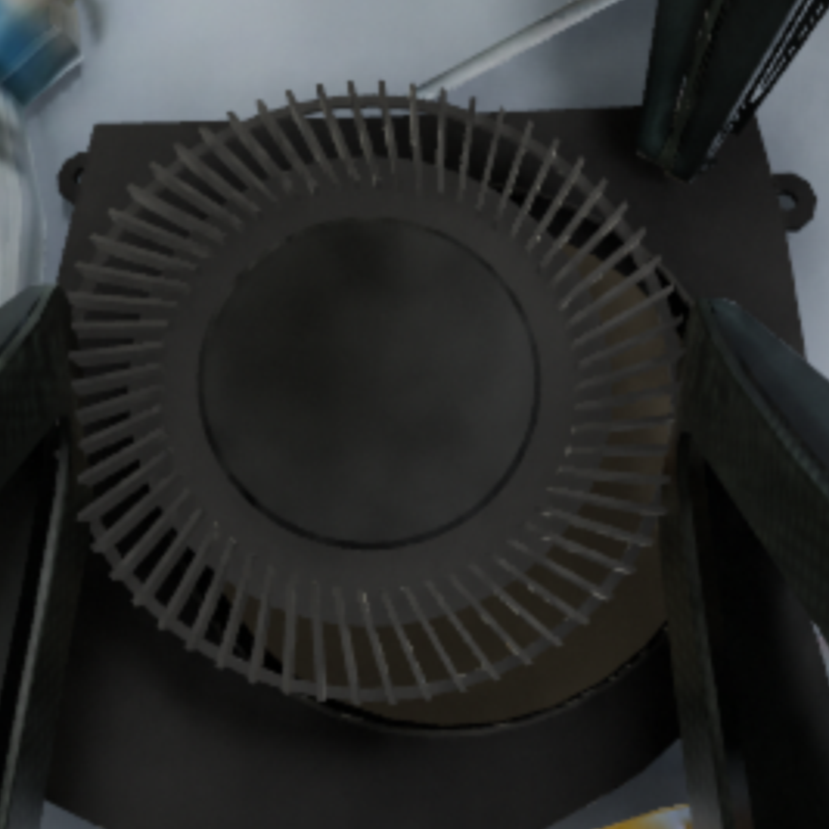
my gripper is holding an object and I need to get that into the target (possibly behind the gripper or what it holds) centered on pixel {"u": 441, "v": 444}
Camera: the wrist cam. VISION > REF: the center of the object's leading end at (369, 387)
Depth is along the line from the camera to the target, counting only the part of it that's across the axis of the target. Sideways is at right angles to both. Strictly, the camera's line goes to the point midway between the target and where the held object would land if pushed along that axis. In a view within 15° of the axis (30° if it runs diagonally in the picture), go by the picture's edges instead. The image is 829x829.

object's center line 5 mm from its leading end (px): (368, 378)
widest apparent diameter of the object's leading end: 619 px
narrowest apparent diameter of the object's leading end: 598 px
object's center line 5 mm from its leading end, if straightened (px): (359, 372)
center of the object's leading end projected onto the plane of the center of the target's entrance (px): (394, 423)
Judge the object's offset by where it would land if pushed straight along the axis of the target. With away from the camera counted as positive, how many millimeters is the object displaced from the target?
4.7 mm
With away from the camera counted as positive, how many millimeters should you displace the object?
-4.7 mm
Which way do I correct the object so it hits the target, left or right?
right
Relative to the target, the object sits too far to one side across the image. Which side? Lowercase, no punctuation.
left
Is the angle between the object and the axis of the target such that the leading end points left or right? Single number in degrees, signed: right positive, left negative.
-4
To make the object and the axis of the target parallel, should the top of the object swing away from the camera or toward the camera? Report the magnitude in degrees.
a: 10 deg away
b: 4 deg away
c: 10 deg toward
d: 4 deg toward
a
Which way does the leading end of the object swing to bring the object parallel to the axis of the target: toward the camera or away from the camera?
toward
